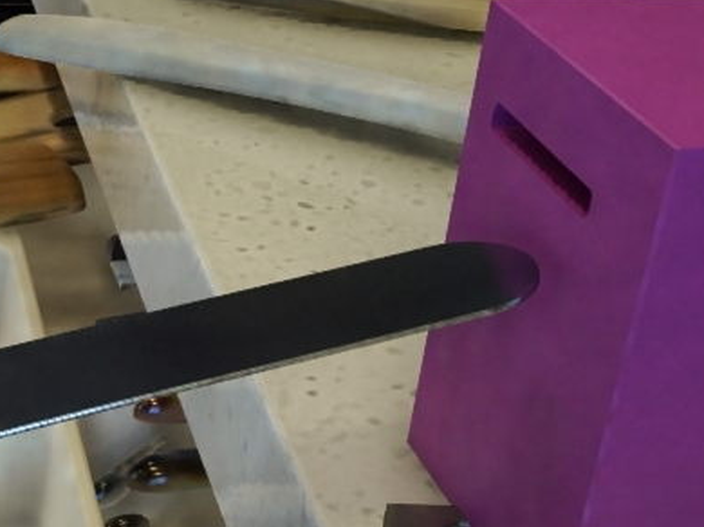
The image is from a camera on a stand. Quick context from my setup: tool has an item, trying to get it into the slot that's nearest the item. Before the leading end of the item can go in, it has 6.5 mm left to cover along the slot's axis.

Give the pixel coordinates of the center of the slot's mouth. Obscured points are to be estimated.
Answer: (538, 158)

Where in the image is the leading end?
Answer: (532, 260)

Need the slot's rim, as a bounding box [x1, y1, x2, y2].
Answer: [492, 102, 590, 217]

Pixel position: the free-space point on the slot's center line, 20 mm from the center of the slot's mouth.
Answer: (418, 163)

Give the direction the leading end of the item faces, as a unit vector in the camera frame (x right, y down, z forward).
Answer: [0.95, -0.22, 0.22]

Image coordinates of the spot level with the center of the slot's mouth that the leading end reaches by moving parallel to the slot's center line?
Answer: (571, 257)

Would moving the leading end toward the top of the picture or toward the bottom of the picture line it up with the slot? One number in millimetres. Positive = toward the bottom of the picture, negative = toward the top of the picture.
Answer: -15

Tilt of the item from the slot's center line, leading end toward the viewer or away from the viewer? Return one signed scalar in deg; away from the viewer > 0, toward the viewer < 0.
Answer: -11

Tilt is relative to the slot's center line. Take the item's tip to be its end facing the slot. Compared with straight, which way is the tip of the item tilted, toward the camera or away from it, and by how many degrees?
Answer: Toward the camera, 11°

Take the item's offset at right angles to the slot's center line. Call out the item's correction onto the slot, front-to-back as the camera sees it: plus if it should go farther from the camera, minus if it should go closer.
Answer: +8 mm

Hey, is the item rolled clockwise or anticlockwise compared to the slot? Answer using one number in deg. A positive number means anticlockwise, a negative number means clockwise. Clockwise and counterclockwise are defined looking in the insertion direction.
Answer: 11

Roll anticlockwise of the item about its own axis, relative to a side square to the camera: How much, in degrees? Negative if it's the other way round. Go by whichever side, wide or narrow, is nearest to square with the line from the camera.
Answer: -23

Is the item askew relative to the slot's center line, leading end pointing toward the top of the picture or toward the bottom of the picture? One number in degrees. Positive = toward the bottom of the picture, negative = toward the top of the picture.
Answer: -10

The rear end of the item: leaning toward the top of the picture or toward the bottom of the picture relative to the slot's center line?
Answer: Down
